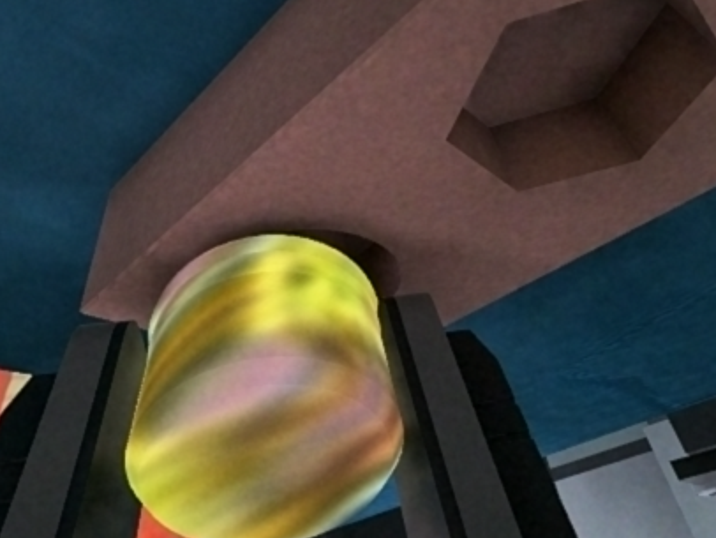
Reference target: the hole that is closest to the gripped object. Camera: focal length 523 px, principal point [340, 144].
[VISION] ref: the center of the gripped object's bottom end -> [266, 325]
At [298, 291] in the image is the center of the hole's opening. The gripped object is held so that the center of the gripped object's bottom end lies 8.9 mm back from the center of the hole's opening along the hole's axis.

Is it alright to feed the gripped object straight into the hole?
Not yet. Swing the gripped object's rear end 20.4° farther from the camera, pivoting on its leading end. Shift the gripped object 5 mm right and 6 mm farther from the camera. Then slide it straight in.
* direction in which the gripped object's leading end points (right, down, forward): [-0.13, -0.41, 0.90]
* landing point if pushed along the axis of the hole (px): [266, 275]
